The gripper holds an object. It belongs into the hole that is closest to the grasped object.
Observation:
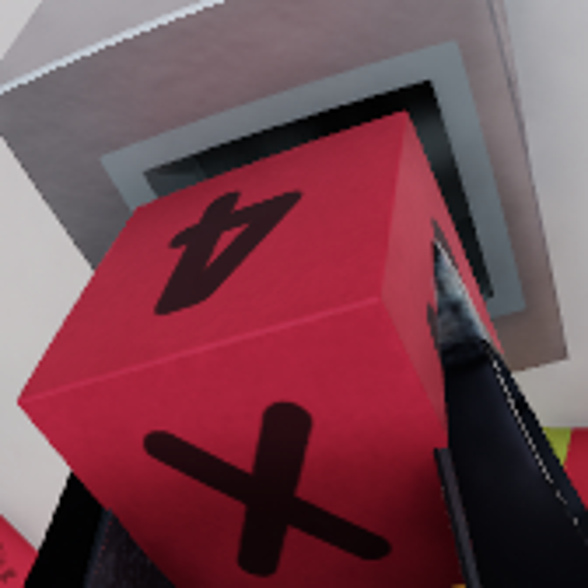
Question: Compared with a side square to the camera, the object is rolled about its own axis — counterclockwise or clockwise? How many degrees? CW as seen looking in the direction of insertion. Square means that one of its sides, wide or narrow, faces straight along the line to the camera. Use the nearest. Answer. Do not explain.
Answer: Counterclockwise, 36 degrees
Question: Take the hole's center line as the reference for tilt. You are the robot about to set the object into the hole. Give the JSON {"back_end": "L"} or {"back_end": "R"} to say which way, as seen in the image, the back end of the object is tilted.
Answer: {"back_end": "L"}
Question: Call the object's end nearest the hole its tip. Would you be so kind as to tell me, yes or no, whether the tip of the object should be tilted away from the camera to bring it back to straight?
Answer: No
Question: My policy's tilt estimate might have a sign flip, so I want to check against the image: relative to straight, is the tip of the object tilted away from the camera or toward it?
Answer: The tip is tilted away from the camera.
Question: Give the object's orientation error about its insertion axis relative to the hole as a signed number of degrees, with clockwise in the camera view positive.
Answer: -5°
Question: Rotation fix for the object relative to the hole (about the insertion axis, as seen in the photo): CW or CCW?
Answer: CW
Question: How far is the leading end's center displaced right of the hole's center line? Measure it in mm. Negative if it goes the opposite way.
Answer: -2
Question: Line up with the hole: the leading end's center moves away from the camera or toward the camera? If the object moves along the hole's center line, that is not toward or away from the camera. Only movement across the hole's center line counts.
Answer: Toward
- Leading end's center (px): [323, 280]
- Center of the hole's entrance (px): [330, 237]
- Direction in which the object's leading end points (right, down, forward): [0.09, -0.61, 0.79]
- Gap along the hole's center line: 9 mm
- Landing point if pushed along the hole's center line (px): [322, 245]
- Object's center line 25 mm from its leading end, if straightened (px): [328, 390]
